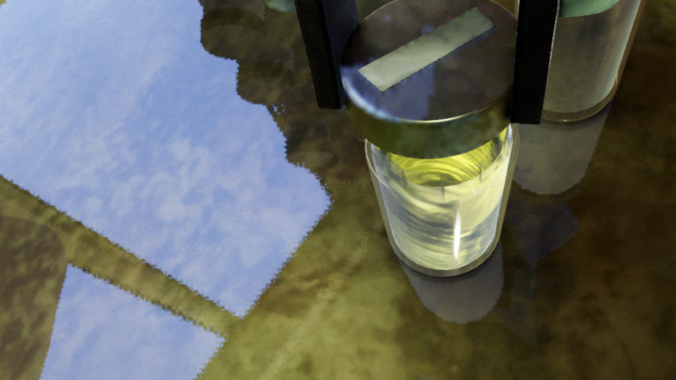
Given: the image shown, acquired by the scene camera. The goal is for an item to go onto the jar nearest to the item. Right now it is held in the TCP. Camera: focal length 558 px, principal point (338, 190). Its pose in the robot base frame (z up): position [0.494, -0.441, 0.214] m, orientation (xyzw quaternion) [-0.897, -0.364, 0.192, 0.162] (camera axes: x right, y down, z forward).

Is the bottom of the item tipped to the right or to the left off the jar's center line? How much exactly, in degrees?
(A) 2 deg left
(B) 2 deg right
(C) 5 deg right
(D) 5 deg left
A
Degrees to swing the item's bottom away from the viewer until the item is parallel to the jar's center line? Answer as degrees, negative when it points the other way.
6
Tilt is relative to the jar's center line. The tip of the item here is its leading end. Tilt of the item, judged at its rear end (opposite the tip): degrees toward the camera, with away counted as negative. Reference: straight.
-6°
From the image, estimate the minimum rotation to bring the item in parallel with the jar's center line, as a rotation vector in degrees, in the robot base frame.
[6, 3, 0]
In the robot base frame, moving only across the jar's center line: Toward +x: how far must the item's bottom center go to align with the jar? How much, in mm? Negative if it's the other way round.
4.6
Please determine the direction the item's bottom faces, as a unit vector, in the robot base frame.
[0.06, -0.10, -0.99]
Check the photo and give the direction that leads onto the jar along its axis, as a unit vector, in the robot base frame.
[0.00, 0.00, -1.00]
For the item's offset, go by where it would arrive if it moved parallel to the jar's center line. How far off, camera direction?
5.7 mm too far from the camera.
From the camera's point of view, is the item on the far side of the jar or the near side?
The far side
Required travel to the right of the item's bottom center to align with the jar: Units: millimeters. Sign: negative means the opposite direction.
0.5
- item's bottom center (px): (432, 87)
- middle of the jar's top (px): (437, 111)
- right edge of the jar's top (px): (516, 99)
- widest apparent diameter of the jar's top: 155 px
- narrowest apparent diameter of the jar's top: 126 px
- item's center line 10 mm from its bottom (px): (429, 60)
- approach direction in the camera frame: [0.23, 0.43, 0.87]
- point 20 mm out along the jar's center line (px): (430, 63)
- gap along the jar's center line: 2.7 mm
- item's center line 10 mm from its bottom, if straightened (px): (428, 63)
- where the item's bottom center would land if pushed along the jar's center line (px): (432, 93)
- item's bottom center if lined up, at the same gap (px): (436, 105)
